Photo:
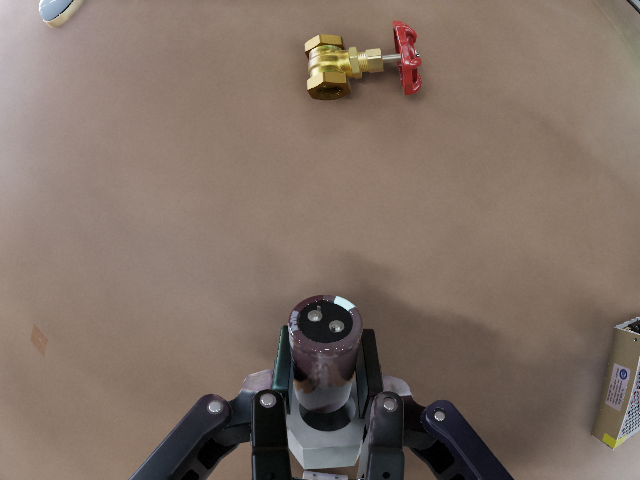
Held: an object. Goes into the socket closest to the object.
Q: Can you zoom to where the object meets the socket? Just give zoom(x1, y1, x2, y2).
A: zoom(250, 270, 450, 470)
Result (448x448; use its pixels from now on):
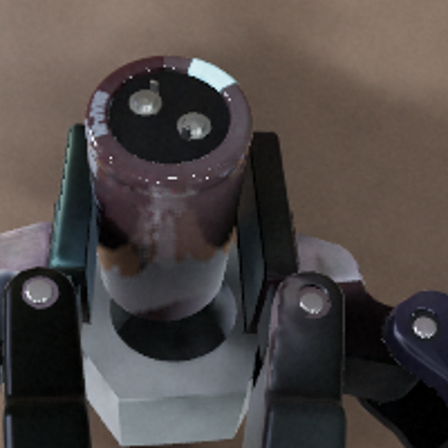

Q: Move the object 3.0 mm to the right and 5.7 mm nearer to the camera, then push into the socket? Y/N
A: No. Tilt the object's tail end 8 deg further from the camera, pivoting on its leading end. Then make that move, and push it straight in.

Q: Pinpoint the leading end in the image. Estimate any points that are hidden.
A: (162,267)

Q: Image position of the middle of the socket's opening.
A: (173,308)

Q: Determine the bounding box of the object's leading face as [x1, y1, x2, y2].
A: [101, 216, 224, 322]

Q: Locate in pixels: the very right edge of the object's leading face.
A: (224,269)

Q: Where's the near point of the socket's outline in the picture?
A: (171,361)

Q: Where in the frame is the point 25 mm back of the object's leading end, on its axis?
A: (164,216)

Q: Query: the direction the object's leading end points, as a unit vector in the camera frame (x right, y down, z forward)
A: [-0.01, 0.81, 0.59]

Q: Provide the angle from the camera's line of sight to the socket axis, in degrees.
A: 31

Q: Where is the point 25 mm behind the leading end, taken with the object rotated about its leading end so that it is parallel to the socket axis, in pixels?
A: (164,202)

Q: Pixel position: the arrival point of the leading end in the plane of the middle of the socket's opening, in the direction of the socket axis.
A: (161,288)
